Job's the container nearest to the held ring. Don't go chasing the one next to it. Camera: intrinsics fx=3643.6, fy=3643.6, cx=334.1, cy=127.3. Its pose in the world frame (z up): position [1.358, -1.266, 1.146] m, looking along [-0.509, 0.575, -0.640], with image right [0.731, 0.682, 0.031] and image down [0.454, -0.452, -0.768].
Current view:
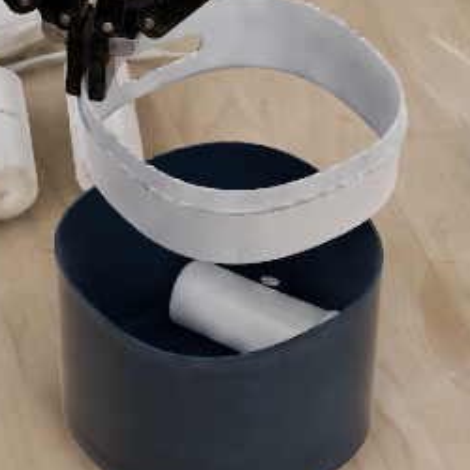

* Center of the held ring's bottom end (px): (240, 162)
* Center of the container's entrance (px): (218, 247)
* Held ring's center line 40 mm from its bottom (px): (243, 90)
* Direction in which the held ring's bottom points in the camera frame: [-0.05, 0.78, 0.63]
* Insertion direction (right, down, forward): [-0.03, 0.77, 0.64]
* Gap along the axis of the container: 20.4 mm
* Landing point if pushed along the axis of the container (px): (239, 197)
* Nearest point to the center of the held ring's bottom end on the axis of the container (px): (218, 212)
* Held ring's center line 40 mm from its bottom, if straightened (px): (242, 91)
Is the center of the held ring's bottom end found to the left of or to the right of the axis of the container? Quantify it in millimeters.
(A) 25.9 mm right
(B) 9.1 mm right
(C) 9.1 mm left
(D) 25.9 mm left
B
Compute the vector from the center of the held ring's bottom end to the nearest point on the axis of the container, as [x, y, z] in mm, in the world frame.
[16.3, -30.3, 0.0]
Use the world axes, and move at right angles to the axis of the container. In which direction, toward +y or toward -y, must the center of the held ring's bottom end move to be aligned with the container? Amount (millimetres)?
-y, 30.3 mm
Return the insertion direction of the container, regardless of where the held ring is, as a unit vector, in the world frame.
[0.00, 0.00, -1.00]
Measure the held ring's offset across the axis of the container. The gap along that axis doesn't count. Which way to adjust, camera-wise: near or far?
Near.
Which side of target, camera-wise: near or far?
Far.
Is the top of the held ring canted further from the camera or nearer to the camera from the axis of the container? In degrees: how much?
Further, 0.8°
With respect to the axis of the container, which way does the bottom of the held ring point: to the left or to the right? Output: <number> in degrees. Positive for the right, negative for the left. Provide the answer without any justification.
-0.8
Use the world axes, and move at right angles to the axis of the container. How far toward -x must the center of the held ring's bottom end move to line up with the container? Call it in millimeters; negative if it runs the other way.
-16.3
